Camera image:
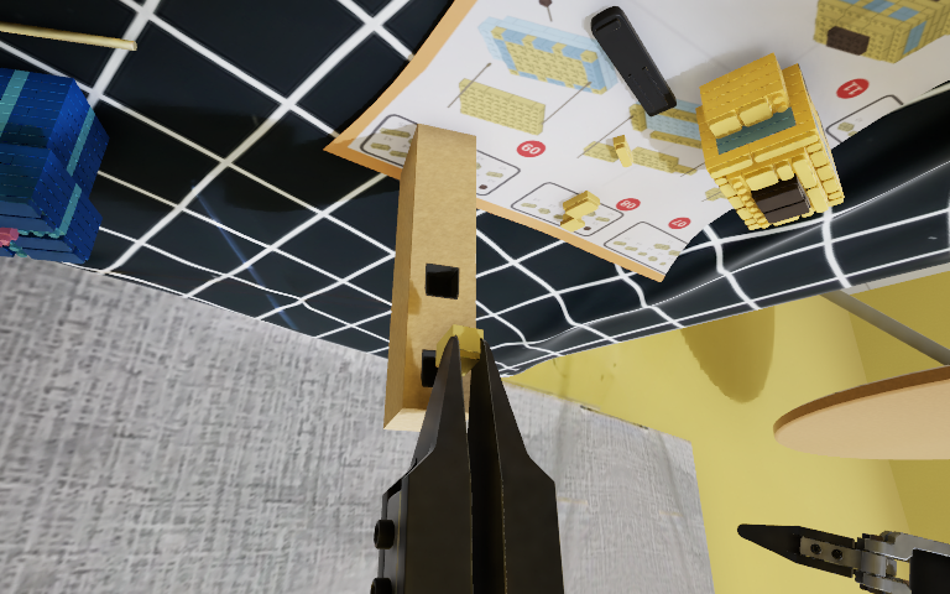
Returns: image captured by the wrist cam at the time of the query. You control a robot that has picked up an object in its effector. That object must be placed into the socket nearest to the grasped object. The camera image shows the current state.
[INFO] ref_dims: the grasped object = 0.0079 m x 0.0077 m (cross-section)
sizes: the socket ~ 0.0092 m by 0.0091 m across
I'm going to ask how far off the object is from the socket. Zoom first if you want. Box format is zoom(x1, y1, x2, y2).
zoom(370, 310, 500, 440)
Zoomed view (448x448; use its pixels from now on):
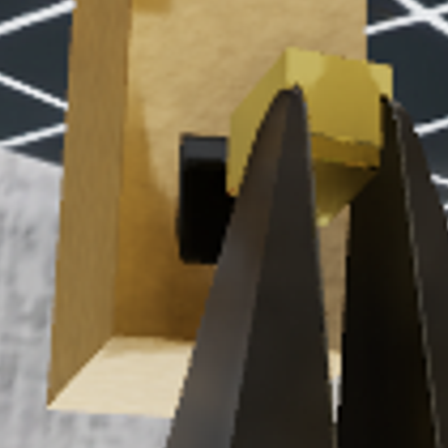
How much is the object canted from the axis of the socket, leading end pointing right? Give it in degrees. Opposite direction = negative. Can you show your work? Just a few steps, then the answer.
Leading end at (278, 172)
10 mm back along its center line: (330, 116)
If it were straight, that would be at (317, 130)
The difference has a component of 13.6 px right
At about 14.06 px/mm, that's 13.6 / 14.06 = 1.0 mm
Its tail end leans asin(1.0 / 10) = 6° that way, so its leading end points left
So: -6
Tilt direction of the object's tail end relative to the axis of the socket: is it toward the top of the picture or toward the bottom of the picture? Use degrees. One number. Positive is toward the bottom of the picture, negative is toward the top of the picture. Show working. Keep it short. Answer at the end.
Leading end at (278, 172)
10 mm back along its center line: (330, 116)
If it were straight, that would be at (317, 130)
The difference has a component of 15.9 px toward the top of the picture
At about 13.88 px/mm, that's 15.9 / 13.88 = 1.1 mm
Its tail end leans asin(1.1 / 10) = 6° that way, so its leading end points toward the bottom of the picture
So: -6
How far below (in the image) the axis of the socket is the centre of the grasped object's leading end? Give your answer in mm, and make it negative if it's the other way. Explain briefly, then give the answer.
Leading end at (278, 172), socket at (241, 202)
Gap along the axis ≈ 8.5 mm
Pushed straight in, it lands at (248, 204)
Its miss has a component of 1.5 px toward the bottom of the picture
Scale that way ≈ 12.66 px/mm
Offset = 1.5 / 12.66 = 0.1 mm
So: 0.1
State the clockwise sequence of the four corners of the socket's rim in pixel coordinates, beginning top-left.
(185, 138), (299, 150), (297, 266), (180, 256)
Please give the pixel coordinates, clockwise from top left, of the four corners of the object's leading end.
(229, 114), (327, 132), (327, 230), (226, 214)
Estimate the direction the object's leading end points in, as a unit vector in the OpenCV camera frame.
[-0.40, 0.47, 0.79]
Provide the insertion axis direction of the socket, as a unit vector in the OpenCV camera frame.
[-0.31, 0.38, 0.87]
